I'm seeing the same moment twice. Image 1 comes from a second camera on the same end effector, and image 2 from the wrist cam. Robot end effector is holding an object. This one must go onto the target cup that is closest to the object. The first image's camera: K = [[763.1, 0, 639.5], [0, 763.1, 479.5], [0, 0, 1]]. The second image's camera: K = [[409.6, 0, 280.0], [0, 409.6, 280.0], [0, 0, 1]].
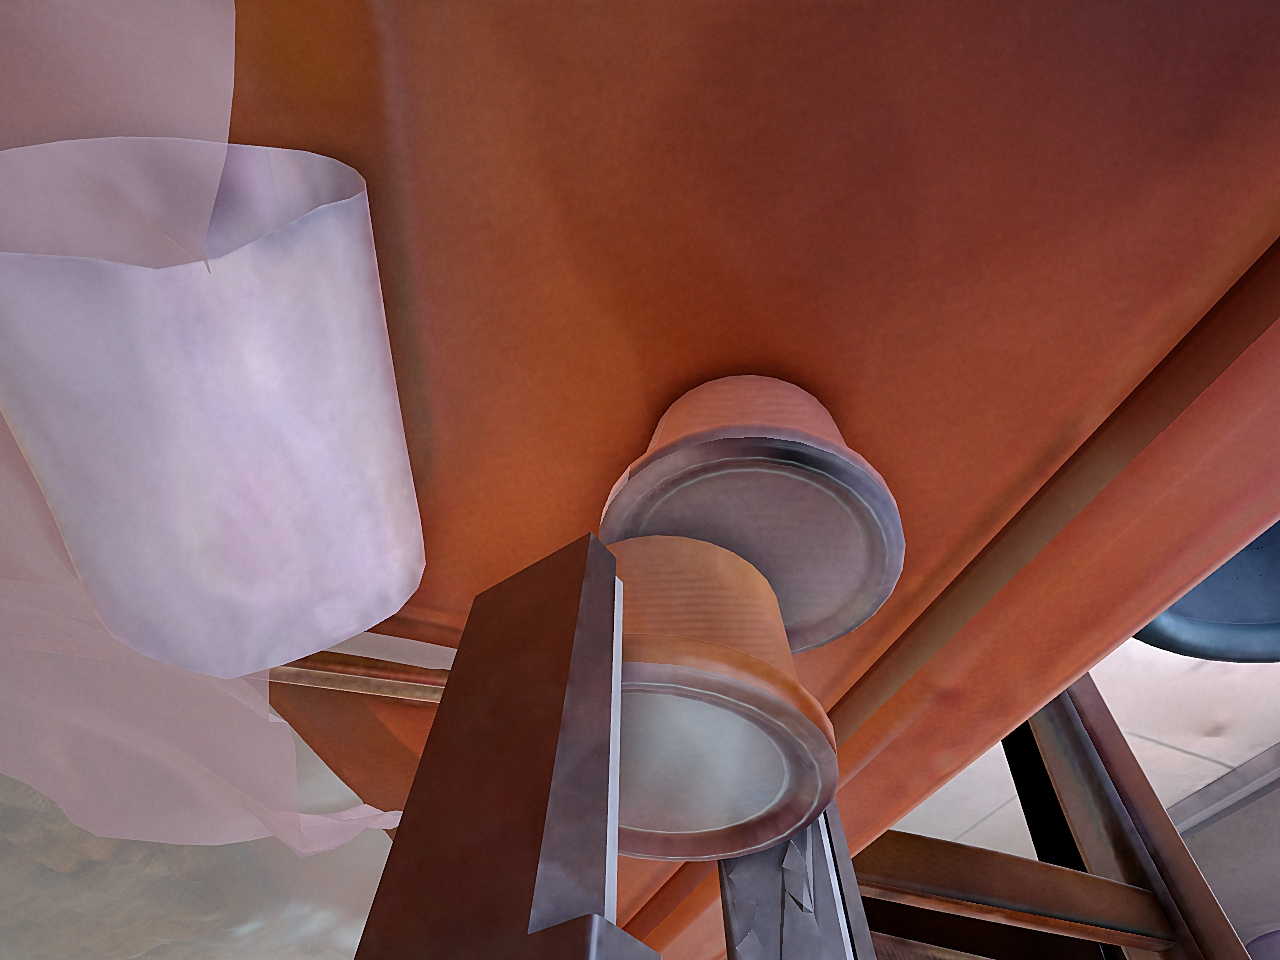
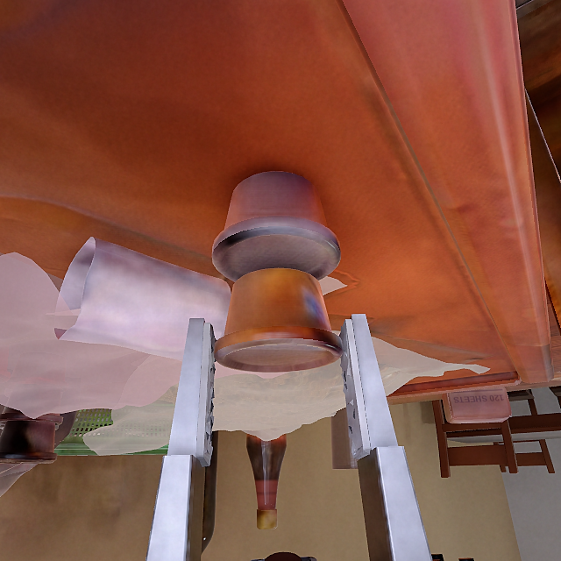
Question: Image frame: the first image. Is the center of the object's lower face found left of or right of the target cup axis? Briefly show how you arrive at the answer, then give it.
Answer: Leading end at (669, 608), target cup at (747, 566)
Gap along the axis ≈ 1.9 mm
Pushed straight on, it lands at (670, 598)
Its miss has a component of 76.3 px left
Scale that way ≈ 7.27 px/mm
Offset = 76.3 / 7.27 = 10.5 mm
So: left
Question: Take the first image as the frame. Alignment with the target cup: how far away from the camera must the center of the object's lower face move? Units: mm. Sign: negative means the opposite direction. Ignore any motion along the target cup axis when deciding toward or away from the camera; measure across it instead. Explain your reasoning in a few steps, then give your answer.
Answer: The first image: leading end at (669, 608), target cup at (747, 566)
The second image: leading end at (276, 285), target cup at (276, 263)
Let g be the gap along the axis, d the offset away from the first image's camera, and s the offset to the right in the first image
s ≈ -10.5 mm
In the first image it looks 5.8 mm out along the axis: 0.7 g + 0.71 d + 0.05 s = 5.8
In the second image it looks -0.3 mm across the axis (right is positive): 0.82 d + 0.57 s = -0.3
Solving: g = 2.0 mm, d = 6.9 mm
So: -6.9
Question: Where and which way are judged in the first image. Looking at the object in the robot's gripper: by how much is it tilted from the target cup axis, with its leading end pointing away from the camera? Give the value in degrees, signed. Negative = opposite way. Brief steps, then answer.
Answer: Leading end at (669, 608)
20 mm back along its center line: (658, 736)
If it were straight, that would be at (659, 734)
The difference has a component of 1.9 px away from the camera
At about 4.85 px/mm, that's 1.9 / 4.85 = 0.4 mm
Its back end leans asin(0.4 / 20) = 1° that way, so its leading end points toward the camera
So: -1
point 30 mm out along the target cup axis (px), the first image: (753, 769)
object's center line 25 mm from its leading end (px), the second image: (278, 357)
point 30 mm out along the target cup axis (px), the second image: (278, 356)
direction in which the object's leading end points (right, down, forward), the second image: [-0.03, -0.91, 0.42]
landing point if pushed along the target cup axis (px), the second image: (276, 280)
